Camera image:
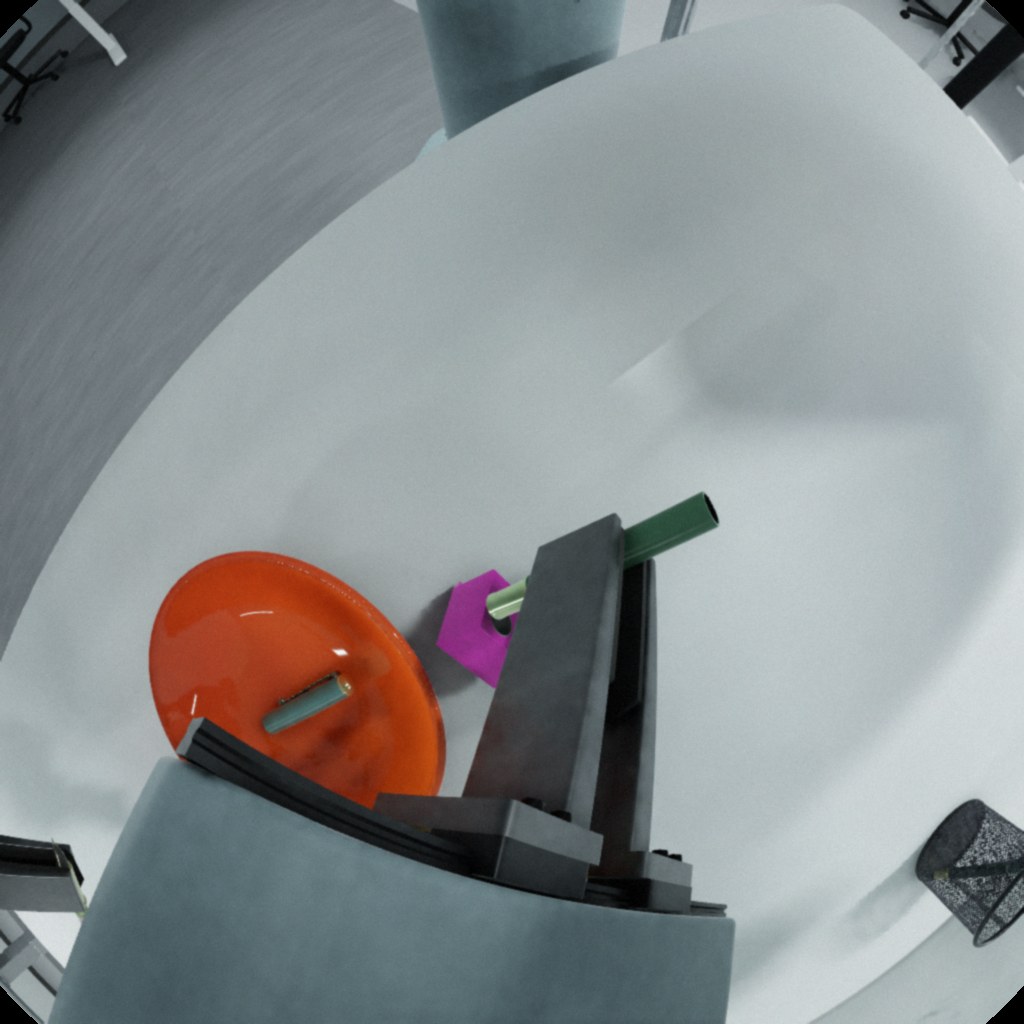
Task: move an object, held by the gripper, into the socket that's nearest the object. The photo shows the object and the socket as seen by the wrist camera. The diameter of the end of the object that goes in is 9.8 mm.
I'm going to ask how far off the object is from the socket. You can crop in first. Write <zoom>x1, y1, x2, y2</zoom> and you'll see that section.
<zoom>440, 550, 560, 670</zoom>
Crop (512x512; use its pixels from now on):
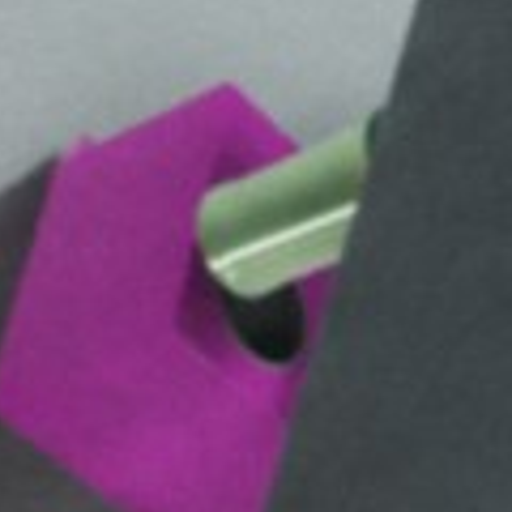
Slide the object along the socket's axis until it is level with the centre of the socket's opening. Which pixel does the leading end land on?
(185, 263)
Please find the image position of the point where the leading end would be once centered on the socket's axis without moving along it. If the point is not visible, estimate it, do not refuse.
(309, 283)
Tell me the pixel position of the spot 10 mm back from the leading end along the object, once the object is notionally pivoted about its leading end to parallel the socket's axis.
(323, 203)
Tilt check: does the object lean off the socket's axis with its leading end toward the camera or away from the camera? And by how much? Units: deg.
away, 3°
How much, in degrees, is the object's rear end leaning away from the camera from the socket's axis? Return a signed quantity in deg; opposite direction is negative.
-3
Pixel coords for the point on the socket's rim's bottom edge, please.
(288, 361)
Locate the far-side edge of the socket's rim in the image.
(296, 287)
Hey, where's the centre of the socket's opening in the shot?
(262, 302)
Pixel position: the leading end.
(232, 243)
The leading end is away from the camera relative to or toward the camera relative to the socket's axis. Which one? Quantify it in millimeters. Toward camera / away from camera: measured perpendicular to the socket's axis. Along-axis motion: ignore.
toward, 8.4 mm
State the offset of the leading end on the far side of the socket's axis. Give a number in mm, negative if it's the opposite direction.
-8.4
